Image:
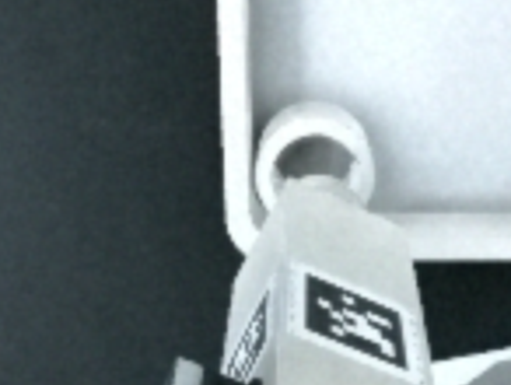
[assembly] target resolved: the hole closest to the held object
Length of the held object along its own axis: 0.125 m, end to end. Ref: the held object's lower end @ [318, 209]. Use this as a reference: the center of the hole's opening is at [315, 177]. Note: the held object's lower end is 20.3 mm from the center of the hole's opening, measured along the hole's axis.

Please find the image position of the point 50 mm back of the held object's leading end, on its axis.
[319, 308]

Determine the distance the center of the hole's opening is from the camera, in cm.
26.5 cm

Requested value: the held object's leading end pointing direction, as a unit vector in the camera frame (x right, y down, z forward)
[0.00, -0.59, 0.81]

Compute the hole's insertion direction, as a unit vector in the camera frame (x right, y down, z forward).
[-0.02, -0.48, 0.88]

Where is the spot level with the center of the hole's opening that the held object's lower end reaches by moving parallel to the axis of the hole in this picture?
[316, 187]

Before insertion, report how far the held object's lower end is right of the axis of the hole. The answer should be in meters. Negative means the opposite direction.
0.000

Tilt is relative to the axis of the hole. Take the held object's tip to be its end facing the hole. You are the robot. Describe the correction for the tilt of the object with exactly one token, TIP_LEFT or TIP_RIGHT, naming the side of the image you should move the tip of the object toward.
TIP_LEFT

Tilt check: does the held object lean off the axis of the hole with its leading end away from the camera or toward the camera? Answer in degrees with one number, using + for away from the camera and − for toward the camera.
-7.3
